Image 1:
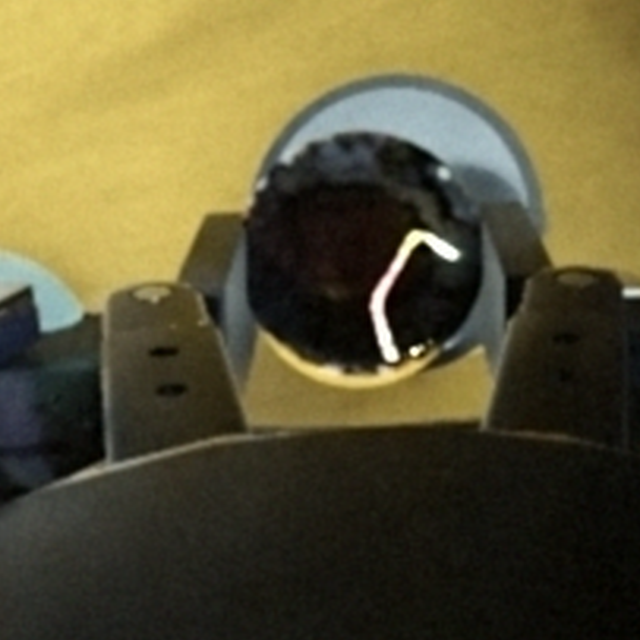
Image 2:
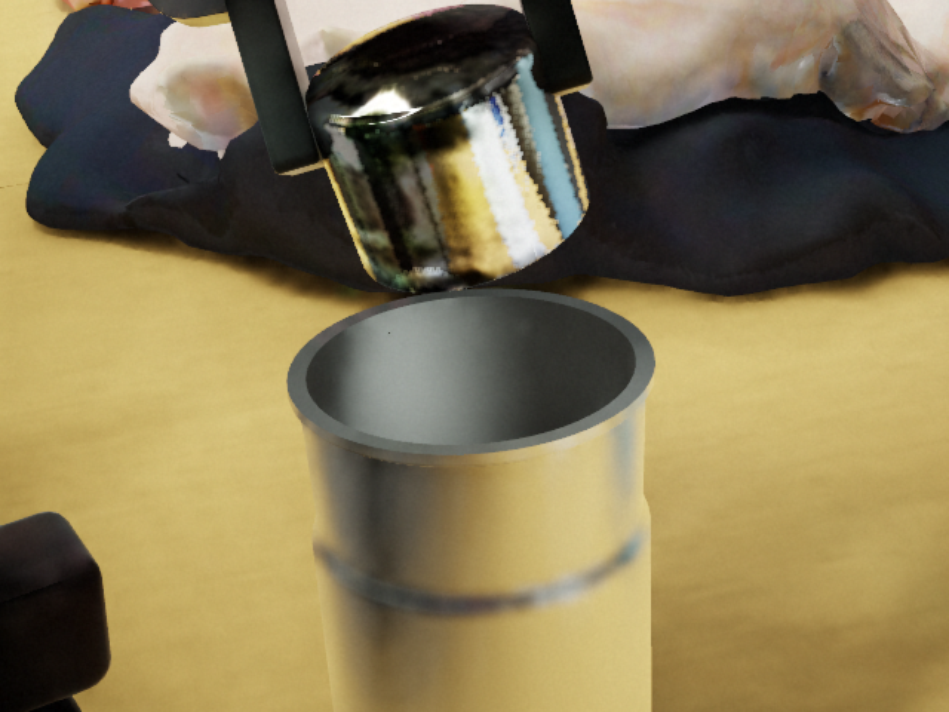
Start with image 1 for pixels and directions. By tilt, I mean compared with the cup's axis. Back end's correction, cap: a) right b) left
b
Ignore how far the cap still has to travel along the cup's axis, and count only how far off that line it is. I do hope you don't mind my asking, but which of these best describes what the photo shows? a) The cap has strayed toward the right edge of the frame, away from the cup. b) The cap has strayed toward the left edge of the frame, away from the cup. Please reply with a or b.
b
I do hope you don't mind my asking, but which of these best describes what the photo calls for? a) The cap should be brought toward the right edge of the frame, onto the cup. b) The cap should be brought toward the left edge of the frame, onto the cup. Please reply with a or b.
a
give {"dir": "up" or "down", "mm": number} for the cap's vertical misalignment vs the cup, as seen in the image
{"dir": "down", "mm": 11.5}
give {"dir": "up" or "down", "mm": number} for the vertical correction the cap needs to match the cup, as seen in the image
{"dir": "up", "mm": 11.5}
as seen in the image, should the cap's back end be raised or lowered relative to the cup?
it should be lowered.
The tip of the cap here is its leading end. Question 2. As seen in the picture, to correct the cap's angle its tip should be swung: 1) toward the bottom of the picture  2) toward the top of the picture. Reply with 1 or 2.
2
